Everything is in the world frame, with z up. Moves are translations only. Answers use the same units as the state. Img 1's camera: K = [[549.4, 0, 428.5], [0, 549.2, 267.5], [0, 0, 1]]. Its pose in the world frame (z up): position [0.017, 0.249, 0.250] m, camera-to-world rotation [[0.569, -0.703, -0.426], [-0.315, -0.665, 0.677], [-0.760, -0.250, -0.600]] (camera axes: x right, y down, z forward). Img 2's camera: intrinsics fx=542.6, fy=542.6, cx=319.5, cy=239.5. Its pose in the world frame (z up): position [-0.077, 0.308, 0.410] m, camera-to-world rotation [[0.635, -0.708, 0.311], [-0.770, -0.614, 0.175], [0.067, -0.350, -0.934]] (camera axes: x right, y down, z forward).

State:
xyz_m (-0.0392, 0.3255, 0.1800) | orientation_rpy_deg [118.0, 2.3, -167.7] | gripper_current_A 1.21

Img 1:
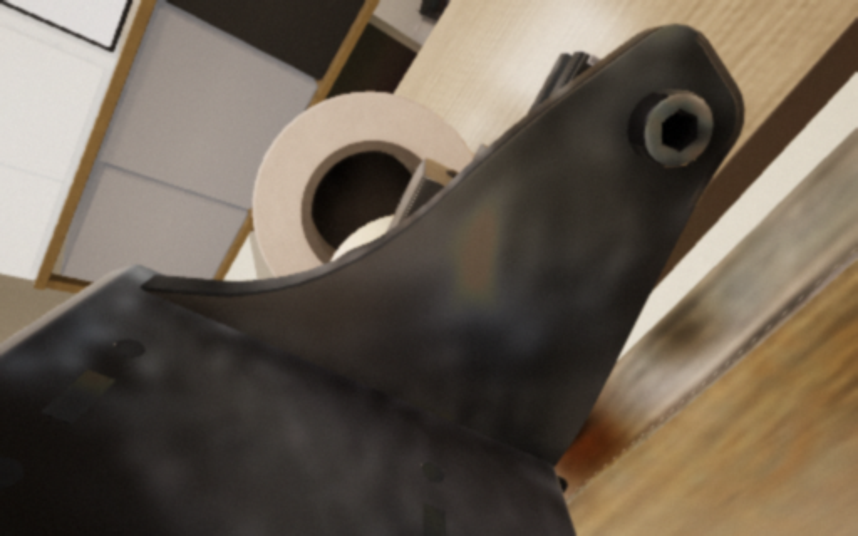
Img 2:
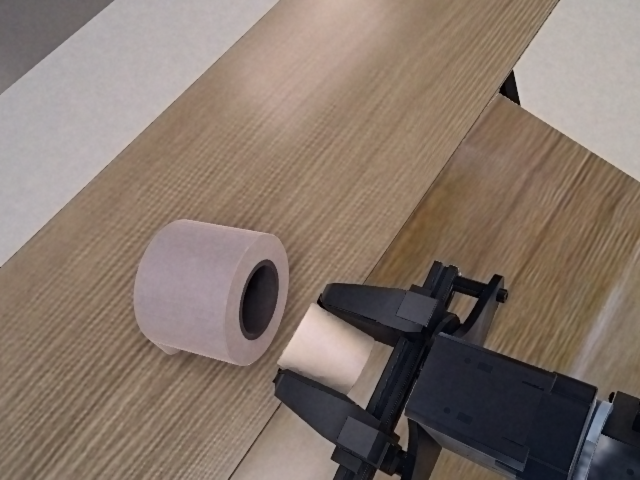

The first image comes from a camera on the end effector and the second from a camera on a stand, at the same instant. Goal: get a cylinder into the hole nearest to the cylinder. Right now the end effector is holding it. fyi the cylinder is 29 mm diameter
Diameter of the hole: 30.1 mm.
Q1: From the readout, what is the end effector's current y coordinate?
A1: 0.3255

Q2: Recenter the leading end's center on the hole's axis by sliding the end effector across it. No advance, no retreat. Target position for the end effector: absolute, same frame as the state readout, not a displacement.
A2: (-0.0312, 0.3304, 0.1841)
